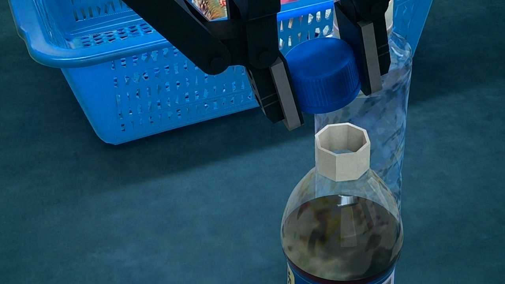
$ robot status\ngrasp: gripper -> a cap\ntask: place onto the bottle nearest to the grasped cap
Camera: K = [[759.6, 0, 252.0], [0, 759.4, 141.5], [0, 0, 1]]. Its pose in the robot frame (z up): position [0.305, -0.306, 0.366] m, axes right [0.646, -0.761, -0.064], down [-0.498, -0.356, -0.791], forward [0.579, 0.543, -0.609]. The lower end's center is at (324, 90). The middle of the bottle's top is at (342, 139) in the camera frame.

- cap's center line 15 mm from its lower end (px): (318, 62)
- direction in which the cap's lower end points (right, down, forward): [0.25, 0.73, 0.63]
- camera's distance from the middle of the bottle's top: 34.4 cm
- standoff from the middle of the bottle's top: 29 mm
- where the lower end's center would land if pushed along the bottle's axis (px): (325, 144)
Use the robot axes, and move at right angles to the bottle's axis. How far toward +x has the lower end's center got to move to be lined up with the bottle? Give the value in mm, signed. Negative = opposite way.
8
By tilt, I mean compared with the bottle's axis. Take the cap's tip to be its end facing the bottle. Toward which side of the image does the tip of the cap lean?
Right
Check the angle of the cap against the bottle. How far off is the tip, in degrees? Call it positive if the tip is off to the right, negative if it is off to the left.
+10°
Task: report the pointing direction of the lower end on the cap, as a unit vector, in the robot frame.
[0.16, -0.11, -0.98]
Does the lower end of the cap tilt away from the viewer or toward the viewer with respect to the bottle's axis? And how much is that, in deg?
away, 4°
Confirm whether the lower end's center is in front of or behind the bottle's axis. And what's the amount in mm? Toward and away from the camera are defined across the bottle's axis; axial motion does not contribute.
in front, 4 mm
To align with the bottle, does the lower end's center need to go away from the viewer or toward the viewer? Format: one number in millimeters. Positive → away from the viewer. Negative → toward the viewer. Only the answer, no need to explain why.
4
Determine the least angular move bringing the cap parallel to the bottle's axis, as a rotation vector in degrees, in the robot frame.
[6, 9, 0]
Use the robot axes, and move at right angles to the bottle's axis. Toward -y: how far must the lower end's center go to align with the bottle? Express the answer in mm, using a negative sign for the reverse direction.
4
